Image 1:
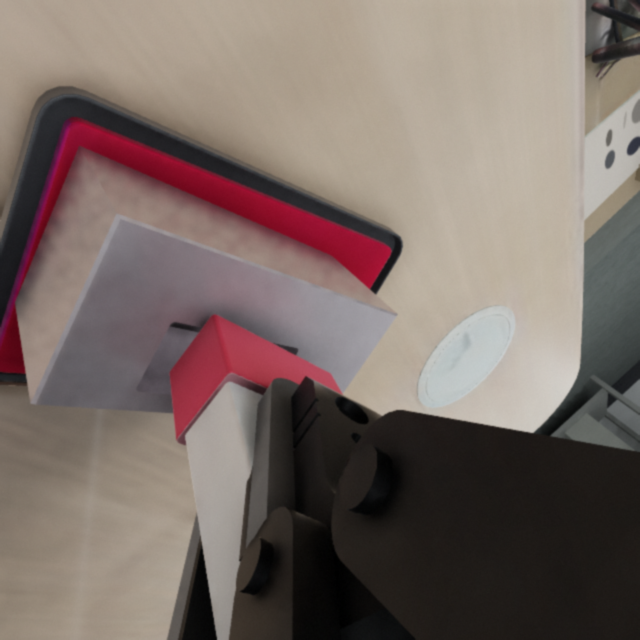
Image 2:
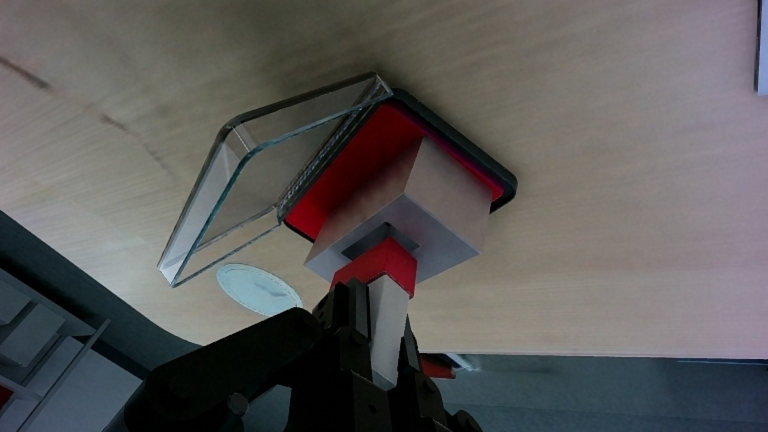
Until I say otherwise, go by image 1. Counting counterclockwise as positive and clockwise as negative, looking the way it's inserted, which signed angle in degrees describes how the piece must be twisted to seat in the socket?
7°

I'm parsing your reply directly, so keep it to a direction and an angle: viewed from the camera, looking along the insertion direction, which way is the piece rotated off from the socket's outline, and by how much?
clockwise 7°

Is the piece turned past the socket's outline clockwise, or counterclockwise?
clockwise

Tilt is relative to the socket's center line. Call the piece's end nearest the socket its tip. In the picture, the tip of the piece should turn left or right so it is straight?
left

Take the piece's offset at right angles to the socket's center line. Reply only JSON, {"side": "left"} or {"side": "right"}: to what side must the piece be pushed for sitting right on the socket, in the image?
{"side": "left"}

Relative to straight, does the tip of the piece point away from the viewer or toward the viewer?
away
